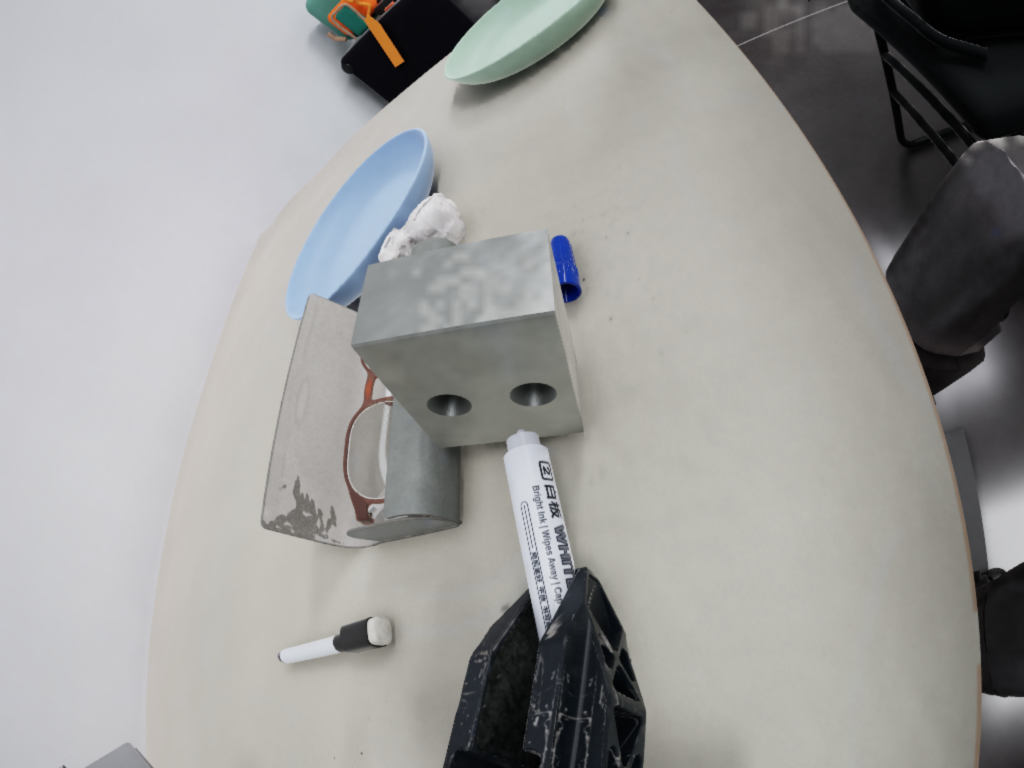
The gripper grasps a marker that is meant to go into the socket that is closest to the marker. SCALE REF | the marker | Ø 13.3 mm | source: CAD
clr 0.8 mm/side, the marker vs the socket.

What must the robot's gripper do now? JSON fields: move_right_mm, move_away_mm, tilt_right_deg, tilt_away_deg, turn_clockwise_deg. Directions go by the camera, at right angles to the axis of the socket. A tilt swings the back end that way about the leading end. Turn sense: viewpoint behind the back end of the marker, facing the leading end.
{"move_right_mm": 4.3, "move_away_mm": -0.8, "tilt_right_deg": -9, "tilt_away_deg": 0, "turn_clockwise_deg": 0}
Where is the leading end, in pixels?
(520, 429)
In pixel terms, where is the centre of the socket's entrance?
(533, 395)
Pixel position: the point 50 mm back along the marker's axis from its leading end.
(554, 592)
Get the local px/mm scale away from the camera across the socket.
1.6
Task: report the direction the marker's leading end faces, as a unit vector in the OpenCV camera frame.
[-0.18, -0.84, 0.52]
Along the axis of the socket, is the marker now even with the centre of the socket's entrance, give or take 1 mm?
No
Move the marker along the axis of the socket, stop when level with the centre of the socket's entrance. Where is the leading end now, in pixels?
(519, 396)
